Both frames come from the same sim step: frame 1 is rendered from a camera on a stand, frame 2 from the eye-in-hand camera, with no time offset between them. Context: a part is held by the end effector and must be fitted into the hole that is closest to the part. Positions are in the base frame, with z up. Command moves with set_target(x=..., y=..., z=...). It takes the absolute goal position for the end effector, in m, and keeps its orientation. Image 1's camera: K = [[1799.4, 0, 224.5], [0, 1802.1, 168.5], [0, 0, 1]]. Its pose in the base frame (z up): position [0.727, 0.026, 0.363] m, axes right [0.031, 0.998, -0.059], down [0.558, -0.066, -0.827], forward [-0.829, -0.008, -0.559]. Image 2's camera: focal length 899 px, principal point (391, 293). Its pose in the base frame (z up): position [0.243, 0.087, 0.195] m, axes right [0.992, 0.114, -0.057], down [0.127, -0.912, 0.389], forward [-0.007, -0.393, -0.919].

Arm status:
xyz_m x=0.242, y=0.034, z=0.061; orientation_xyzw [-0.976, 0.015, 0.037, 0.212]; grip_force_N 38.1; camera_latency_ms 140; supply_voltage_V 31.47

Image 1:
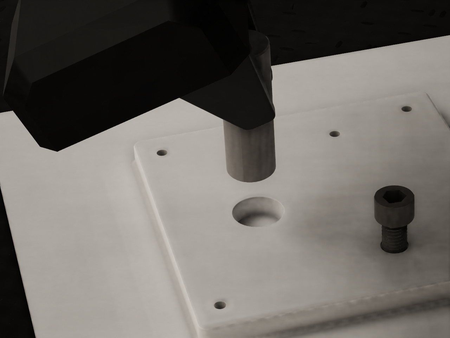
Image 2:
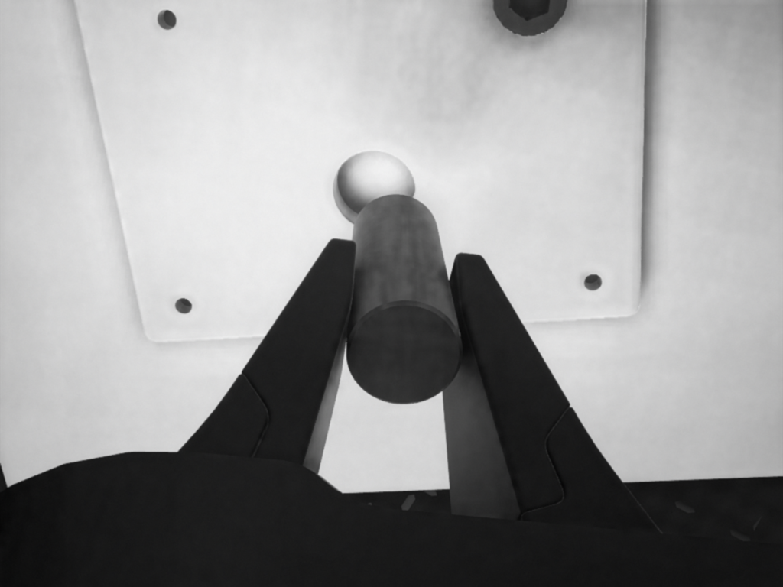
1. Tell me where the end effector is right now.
x=0.242, y=0.034, z=0.061
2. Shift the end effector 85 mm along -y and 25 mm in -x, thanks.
set_target(x=0.217, y=-0.051, z=0.061)
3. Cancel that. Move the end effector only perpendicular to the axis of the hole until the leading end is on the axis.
set_target(x=0.236, y=0.035, z=0.061)
